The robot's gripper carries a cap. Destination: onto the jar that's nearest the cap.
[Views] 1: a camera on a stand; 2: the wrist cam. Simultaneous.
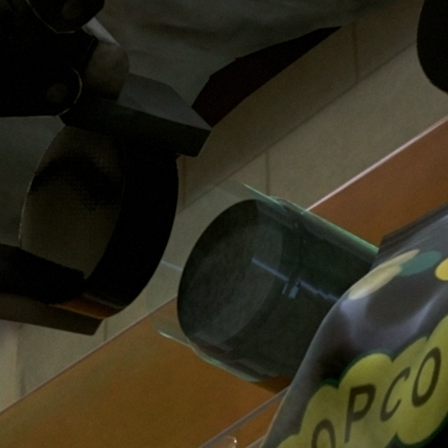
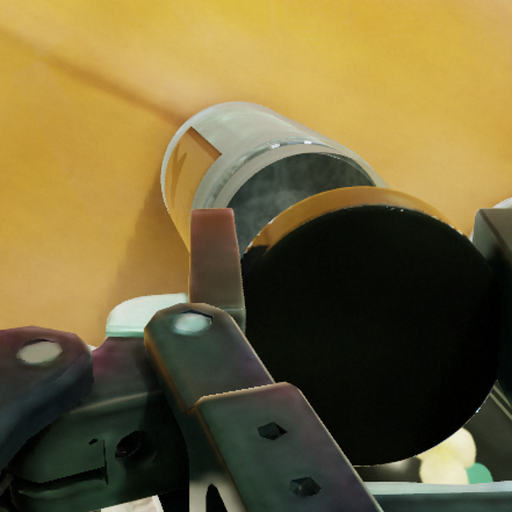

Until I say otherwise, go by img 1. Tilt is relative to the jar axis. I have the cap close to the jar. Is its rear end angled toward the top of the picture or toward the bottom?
Bottom

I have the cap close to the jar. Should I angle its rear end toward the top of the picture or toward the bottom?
Top

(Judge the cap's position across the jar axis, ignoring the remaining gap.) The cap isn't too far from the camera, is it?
No, it isn't.
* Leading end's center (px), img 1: x=120, y=220
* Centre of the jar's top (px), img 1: x=228, y=271
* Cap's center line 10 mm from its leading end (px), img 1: x=82, y=208
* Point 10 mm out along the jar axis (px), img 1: x=195, y=255
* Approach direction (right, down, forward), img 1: [0.78, 0.37, 0.50]
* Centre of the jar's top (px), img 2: x=303, y=242
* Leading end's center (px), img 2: x=357, y=313
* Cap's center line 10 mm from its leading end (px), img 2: x=366, y=335
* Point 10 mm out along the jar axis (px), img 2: x=315, y=254
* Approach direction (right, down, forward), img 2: [-0.18, -0.22, 0.96]
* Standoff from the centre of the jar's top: 34.4 mm
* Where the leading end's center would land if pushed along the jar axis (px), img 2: x=308, y=263
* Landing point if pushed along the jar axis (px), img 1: x=237, y=277
